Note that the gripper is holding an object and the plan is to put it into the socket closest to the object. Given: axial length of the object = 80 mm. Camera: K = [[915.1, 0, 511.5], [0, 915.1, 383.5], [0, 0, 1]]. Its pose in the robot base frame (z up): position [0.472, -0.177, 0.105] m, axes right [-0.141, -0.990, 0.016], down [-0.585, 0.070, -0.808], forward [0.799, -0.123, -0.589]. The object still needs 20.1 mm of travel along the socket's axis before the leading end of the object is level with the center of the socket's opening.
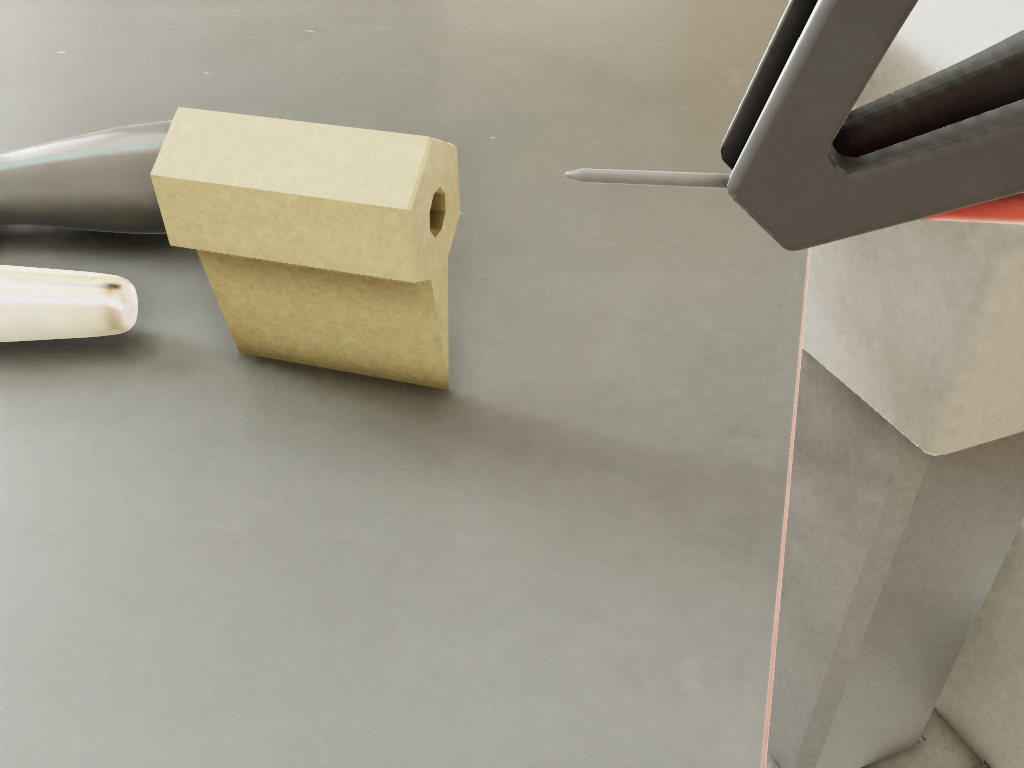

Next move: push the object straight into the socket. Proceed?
No. Swing the object's rear end 5° down in the image and 4° farther from the camera, pivoting on its leading end. Move the object 0.0085 m down in the image and 0.0015 m closer to the camera. Then push it straight in.
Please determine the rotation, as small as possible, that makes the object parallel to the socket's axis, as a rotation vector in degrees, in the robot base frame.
[5, -2, 1]
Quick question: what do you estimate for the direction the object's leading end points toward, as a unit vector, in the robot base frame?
[0.42, 0.90, -0.10]
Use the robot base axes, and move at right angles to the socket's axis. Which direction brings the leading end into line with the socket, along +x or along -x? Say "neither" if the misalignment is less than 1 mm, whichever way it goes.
-x
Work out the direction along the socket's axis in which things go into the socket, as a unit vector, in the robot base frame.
[0.40, 0.92, 0.00]
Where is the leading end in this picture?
(565, 174)
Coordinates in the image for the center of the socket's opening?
(437, 212)
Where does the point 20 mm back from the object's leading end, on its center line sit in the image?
(690, 179)
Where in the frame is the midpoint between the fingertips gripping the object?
(752, 201)
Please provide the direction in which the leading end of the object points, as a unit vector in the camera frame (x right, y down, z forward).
[-0.96, -0.10, 0.28]
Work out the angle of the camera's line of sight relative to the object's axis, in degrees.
76°
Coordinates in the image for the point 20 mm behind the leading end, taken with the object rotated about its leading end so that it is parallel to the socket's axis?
(690, 190)
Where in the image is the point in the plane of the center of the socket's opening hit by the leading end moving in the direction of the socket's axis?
(446, 160)
